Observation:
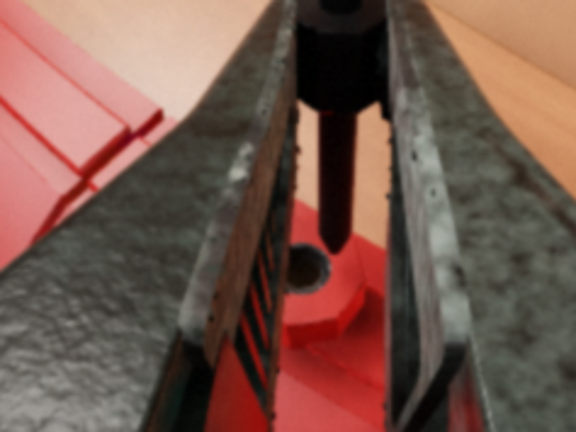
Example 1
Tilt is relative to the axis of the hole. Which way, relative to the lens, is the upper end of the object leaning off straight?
Away from the lens
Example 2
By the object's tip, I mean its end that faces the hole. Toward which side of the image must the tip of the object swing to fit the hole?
Right
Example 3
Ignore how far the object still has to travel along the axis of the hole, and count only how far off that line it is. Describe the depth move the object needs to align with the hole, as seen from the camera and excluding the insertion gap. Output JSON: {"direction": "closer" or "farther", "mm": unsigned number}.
{"direction": "closer", "mm": 1.9}
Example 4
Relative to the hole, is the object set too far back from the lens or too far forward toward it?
Too far back from the lens, 1.9 mm.
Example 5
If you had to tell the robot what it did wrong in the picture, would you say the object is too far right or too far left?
I'd say it's too far right.
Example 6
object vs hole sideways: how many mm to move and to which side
6.2 mm, left
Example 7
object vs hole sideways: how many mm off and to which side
6.2 mm, right
